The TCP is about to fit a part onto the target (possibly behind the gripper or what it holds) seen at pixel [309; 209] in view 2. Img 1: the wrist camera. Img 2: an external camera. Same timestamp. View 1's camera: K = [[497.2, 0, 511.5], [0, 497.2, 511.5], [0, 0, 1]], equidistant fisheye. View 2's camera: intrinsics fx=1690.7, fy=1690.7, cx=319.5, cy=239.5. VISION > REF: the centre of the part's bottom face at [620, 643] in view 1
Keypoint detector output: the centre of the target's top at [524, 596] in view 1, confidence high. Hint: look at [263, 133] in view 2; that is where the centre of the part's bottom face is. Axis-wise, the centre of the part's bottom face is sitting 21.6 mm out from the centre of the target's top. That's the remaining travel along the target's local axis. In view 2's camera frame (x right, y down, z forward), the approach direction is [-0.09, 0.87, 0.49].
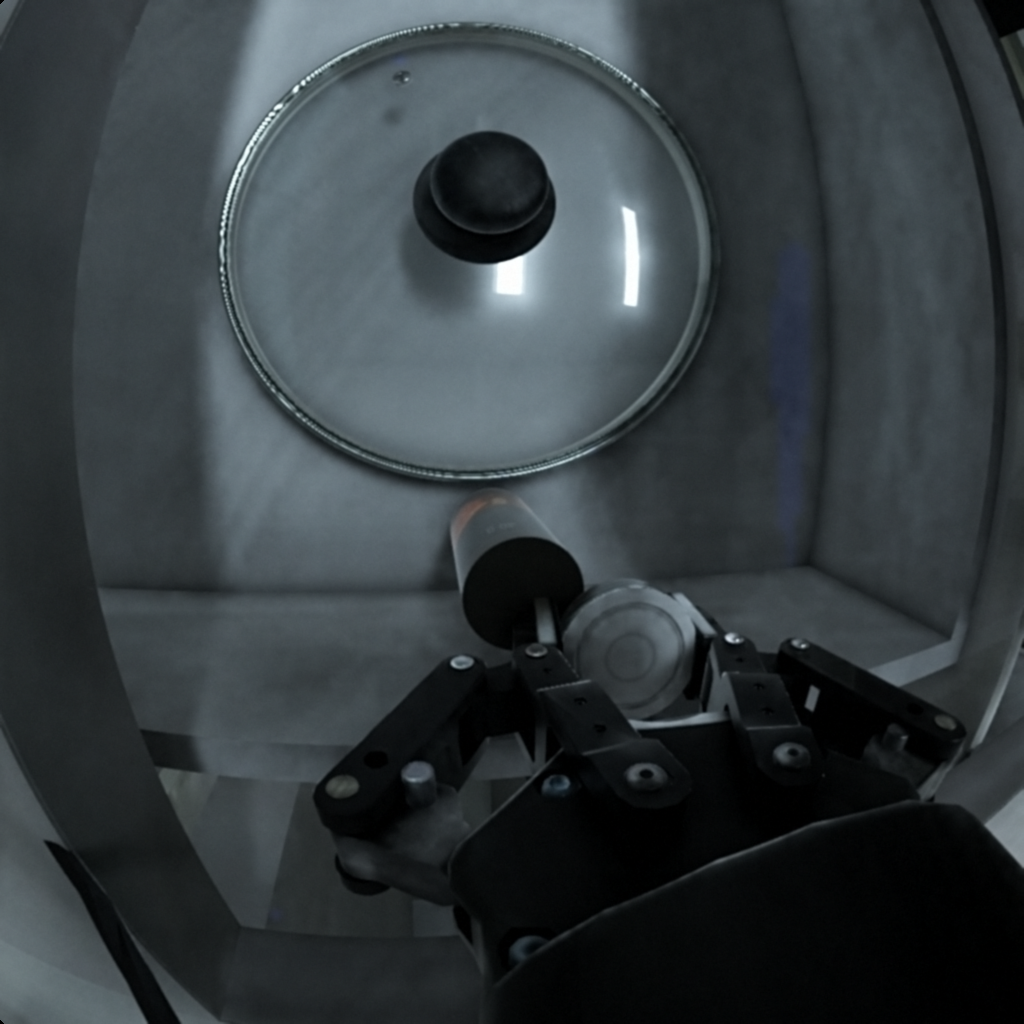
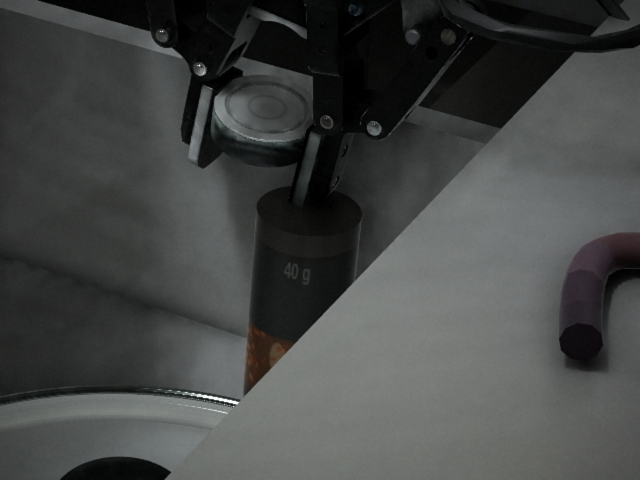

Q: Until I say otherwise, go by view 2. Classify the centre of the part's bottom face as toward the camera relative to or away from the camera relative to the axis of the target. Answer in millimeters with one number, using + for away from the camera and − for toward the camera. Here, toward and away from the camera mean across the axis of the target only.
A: +18
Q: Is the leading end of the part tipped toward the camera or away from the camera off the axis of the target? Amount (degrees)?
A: Away, 12 degrees
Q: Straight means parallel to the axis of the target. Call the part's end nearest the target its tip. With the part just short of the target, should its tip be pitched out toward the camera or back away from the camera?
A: Out toward the camera
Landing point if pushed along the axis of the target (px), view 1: [598, 614]
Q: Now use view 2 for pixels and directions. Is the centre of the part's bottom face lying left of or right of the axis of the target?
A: Left
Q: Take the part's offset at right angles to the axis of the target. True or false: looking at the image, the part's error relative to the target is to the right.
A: False
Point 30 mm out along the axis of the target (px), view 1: [545, 639]
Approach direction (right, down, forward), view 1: [-0.16, -0.22, 0.96]
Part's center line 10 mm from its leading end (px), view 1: [628, 654]
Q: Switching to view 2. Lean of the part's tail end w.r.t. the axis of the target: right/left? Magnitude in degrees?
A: Right, 3 degrees
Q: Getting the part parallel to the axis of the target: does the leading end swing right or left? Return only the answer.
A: Right
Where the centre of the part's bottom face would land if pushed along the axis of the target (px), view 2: [259, 183]
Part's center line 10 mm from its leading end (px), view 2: [266, 112]
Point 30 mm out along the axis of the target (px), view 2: [315, 139]
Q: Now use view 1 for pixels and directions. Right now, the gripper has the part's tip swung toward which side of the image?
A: Right
